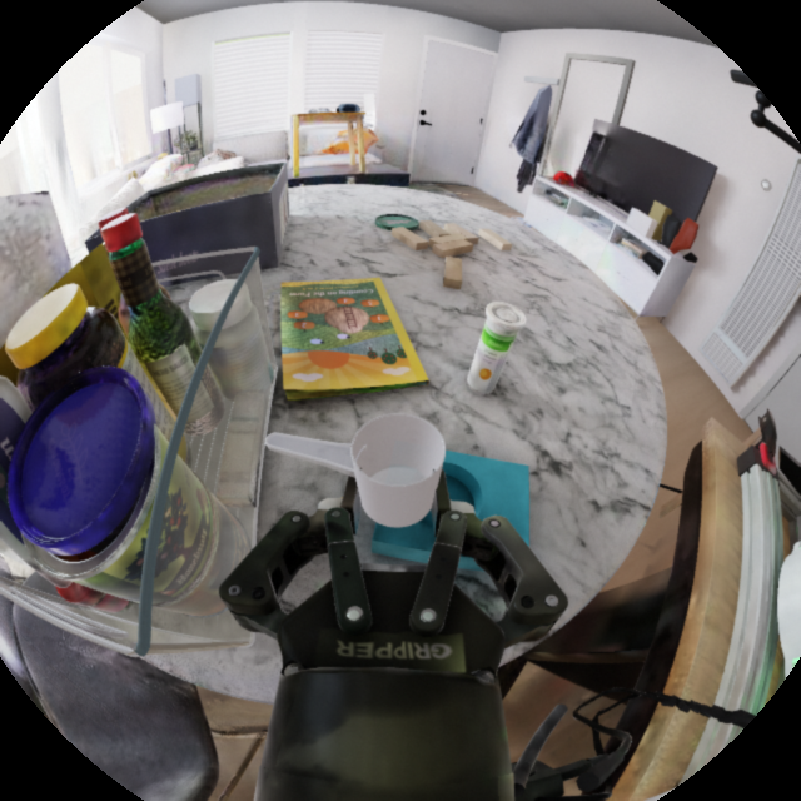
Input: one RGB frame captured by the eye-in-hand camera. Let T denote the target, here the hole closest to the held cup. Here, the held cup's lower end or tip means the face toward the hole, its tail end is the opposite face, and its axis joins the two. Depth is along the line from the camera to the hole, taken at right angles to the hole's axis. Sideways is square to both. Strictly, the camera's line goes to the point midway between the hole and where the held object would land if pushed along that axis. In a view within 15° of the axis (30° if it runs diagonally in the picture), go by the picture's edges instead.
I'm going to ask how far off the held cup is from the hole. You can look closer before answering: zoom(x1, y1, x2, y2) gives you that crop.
zoom(200, 310, 530, 640)
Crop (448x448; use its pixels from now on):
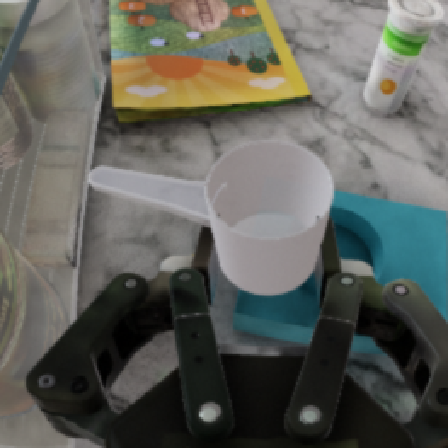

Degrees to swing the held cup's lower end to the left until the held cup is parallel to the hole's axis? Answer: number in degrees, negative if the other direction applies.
6

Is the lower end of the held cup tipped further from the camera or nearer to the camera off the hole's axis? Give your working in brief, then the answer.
If it were straight, the held cup would be seen about 24° from end-on
It's seen about 30° from end-on
Its tail end leans 30 - 24 = 6° further from the camera, so its lower end points nearer to the camera
Final answer: nearer

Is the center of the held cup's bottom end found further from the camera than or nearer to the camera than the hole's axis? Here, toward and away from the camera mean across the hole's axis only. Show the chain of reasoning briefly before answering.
Lower end at (267, 251), hole at (334, 252)
Gap along the axis ≈ 6.5 mm
Pushed straight in, it lands at (266, 257)
Its miss has a component of 28.5 px nearer to the camera
Scale that way ≈ 1.96 px/mm
Offset = 28.5 / 1.96 = 14.5 mm
Final answer: nearer

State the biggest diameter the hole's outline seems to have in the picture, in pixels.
104

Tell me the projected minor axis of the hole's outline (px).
93

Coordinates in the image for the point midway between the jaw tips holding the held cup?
(268, 229)

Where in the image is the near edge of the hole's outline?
(317, 298)

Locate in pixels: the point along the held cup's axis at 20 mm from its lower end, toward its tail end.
(268, 227)

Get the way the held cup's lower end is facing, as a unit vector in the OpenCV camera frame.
[-0.02, 0.73, 0.69]

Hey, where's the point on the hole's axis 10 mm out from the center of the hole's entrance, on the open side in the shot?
(338, 243)

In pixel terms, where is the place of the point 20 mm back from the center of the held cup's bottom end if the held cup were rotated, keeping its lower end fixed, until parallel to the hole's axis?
(271, 232)

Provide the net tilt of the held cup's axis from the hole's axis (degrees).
8
